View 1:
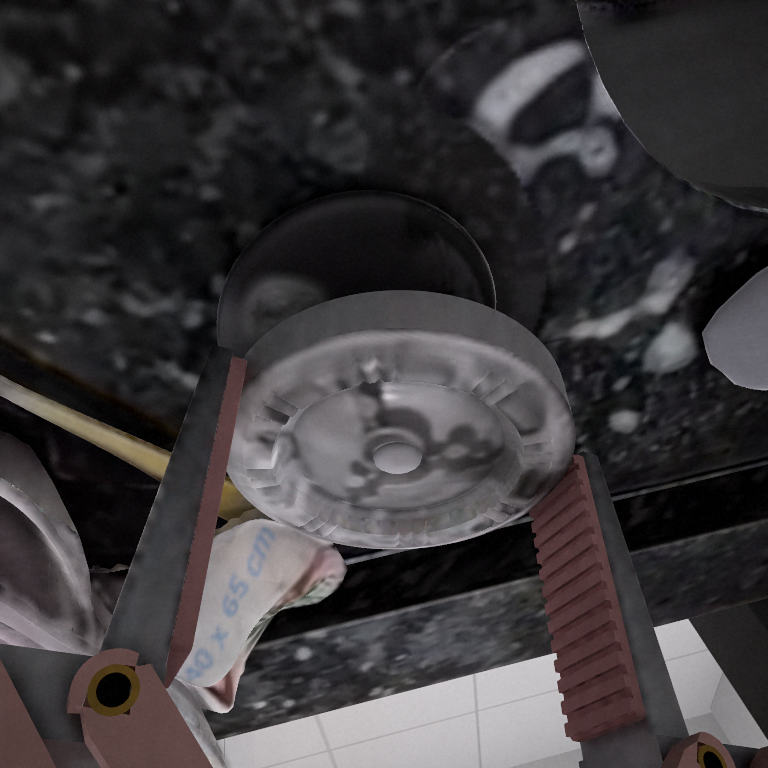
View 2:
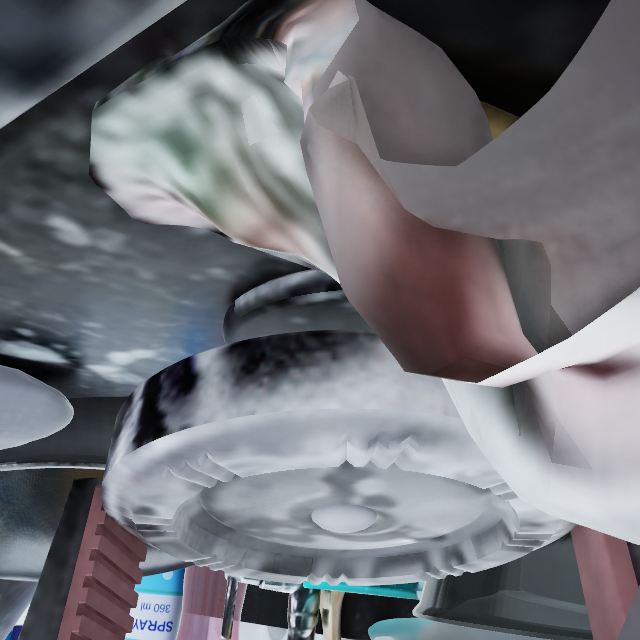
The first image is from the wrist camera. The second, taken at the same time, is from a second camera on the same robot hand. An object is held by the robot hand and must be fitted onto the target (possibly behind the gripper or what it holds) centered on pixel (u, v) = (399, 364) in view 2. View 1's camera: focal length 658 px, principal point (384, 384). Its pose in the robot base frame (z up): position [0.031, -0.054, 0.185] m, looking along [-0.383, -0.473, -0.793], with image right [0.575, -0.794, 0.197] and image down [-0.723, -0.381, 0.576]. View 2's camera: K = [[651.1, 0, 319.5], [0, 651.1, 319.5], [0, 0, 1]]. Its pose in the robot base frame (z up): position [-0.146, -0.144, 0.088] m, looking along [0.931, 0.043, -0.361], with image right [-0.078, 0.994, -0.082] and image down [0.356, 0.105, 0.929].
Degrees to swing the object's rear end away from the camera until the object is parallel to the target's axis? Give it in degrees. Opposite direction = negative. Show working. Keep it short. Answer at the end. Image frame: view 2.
If it were straight, the object would be seen about 80° from end-on
It's seen about 66° from end-on
Its rear end leans 80 - 66 = 14° nearer to the camera, so its leading end points further from the camera
Answer: 14
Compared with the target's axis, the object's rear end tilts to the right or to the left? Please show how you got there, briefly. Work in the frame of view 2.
Leading end at (343, 454)
10 mm back along its center line: (344, 510)
If it were straight, that would be at (339, 513)
The difference has a component of 4.9 px to the right
At about 5.97 px/mm, that's 4.9 / 5.97 = 0.8 mm
Its rear end leans asin(0.8 / 10) = 5° that way, so its leading end points to the left
Answer: right
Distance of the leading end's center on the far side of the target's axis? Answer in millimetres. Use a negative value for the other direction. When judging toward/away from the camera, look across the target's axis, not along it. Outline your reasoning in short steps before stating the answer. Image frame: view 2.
View 2: leading end at (343, 454), target at (399, 364)
View 1: leading end at (396, 420), target at (363, 335)
Let g be the gap along the axis, d the offset away from view 2's camera, and s the offset to the right in view 2
s ≈ -9.3 mm
In view 2 it looks 16.1 mm out along the axis: 0.95 g + 0.3 d + 0.01 s = 16.1
In view 1 it looks 21.3 mm out along the axis: 0.54 g - 0.62 d - 0.56 s = 21.3
Solving: g = 19.8 mm, d = -8.7 mm
Answer: -8.7
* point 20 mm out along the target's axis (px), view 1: (378, 382)
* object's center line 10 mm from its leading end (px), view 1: (397, 454)
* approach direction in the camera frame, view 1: [-0.20, -0.58, 0.79]
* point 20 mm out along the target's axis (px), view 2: (394, 467)
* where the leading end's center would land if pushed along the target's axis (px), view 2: (351, 347)
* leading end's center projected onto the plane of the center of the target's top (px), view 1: (380, 373)
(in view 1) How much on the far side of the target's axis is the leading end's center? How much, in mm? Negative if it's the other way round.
12.6
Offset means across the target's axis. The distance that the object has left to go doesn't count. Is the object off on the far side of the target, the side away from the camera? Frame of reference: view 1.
Yes
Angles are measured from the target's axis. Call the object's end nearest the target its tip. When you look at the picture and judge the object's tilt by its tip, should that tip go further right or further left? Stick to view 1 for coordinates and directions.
The tip should go further left.
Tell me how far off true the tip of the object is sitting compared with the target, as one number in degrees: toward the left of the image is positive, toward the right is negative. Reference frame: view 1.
-13°
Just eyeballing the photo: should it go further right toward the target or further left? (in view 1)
It should go further left.
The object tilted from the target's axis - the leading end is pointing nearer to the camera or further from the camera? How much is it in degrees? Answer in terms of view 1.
nearer, 7°
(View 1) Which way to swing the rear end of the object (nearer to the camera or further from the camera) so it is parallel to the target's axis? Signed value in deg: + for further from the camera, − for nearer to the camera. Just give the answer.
-7
